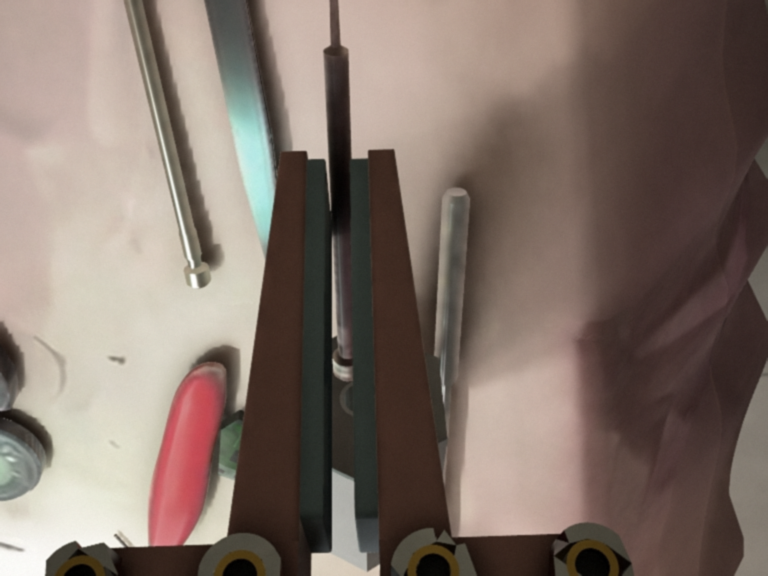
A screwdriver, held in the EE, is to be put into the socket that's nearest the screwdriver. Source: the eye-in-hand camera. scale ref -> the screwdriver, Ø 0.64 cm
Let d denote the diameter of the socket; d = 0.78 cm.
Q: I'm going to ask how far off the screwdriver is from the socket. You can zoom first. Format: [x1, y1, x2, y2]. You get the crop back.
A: [230, 240, 440, 450]
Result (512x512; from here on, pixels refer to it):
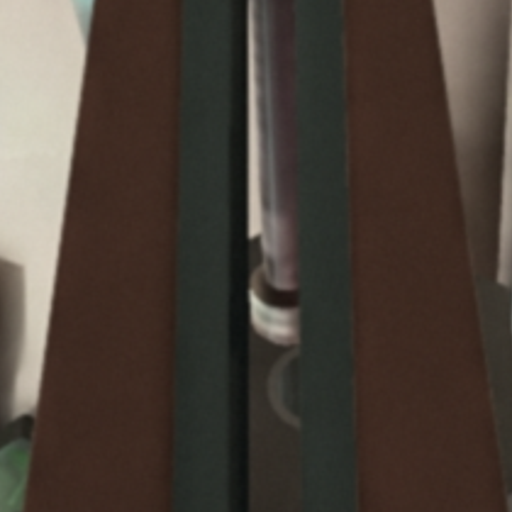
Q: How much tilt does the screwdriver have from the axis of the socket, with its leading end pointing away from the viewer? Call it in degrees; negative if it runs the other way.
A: -11.1
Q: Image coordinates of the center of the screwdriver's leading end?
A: [288, 323]
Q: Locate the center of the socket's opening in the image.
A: [321, 385]
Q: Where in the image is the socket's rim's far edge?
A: [319, 349]
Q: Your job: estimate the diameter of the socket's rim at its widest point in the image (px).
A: 86 px
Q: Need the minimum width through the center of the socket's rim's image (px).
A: 73 px
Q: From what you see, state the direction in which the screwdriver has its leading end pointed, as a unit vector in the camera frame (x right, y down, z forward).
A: [0.00, 0.77, 0.63]
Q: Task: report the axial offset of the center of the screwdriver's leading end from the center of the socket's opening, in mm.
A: 10.5 mm
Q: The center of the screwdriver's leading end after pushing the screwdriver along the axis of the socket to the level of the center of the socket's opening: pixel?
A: [292, 387]
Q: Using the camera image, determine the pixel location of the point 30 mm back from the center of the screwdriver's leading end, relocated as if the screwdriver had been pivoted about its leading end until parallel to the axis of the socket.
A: [277, 101]
